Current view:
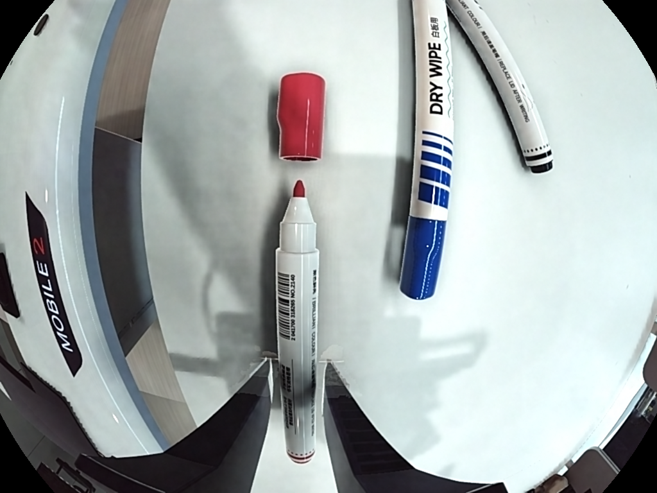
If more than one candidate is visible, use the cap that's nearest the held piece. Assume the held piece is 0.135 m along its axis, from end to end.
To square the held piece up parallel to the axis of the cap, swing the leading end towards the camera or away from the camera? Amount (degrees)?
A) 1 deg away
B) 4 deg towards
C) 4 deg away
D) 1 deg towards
B
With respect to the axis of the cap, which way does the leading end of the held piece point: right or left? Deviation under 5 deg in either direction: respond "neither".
neither
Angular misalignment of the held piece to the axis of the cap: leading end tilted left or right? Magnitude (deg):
0 deg
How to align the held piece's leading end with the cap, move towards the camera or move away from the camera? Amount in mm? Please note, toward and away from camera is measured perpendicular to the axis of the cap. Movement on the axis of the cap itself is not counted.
Unclear from this view: somewhere between 1 mm towards and 12 mm away. I'd look again from closer, or from another side.
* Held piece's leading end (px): [299, 179]
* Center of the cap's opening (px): [300, 158]
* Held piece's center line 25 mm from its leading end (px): [297, 253]
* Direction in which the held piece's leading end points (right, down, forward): [0.04, -0.99, -0.15]
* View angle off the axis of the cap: 83 deg
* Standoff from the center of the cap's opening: 8 mm
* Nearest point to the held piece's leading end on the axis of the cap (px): [299, 180]
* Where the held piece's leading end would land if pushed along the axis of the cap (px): [300, 157]
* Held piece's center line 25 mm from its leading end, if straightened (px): [297, 252]
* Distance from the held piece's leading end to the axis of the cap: 5 mm
